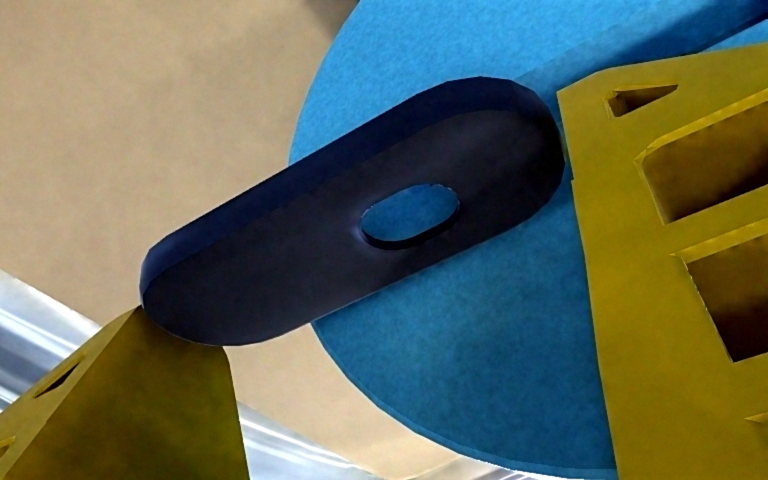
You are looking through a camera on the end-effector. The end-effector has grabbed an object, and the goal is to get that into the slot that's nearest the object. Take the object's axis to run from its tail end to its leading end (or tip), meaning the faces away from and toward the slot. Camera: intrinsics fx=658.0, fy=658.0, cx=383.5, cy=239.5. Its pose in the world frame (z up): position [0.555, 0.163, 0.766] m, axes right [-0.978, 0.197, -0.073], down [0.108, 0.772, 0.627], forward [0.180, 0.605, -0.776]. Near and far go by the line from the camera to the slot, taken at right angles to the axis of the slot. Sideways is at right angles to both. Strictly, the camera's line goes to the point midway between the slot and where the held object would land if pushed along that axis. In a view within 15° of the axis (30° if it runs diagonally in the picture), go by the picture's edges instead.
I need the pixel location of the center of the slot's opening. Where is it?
(575, 79)
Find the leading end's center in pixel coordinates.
(387, 275)
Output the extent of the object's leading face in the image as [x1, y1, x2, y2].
[252, 188, 550, 347]
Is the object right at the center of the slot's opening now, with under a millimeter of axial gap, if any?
No
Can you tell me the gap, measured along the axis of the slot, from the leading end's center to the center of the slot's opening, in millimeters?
9.7
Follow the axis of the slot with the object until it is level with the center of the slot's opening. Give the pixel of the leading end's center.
(427, 301)
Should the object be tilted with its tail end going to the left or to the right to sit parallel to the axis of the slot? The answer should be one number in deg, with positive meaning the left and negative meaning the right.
4
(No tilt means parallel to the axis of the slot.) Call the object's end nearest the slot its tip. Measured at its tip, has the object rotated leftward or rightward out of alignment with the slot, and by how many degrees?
Leftward, 4°
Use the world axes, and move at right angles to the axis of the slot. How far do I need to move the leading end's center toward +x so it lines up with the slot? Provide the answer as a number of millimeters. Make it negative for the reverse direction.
-22.0
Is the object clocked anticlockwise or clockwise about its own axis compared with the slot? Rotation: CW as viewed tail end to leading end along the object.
Anticlockwise
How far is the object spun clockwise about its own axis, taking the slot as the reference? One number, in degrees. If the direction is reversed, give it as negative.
-2
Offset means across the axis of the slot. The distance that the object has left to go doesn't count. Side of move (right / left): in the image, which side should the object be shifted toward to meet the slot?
Right
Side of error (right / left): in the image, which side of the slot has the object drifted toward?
Left
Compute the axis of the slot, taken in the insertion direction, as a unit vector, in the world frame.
[-0.34, 0.86, -0.38]
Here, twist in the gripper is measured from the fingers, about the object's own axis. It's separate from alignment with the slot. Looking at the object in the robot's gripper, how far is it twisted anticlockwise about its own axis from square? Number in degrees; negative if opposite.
2
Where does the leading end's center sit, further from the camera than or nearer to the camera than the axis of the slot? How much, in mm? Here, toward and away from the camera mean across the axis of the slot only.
11.3 mm nearer
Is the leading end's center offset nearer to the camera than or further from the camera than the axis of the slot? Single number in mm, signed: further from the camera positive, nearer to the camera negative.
-11.3
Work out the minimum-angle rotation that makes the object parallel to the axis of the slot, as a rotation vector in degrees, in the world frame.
[-5, -1, 2]
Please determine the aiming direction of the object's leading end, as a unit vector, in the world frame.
[-0.32, 0.90, -0.30]
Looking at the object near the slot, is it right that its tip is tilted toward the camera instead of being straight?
Yes
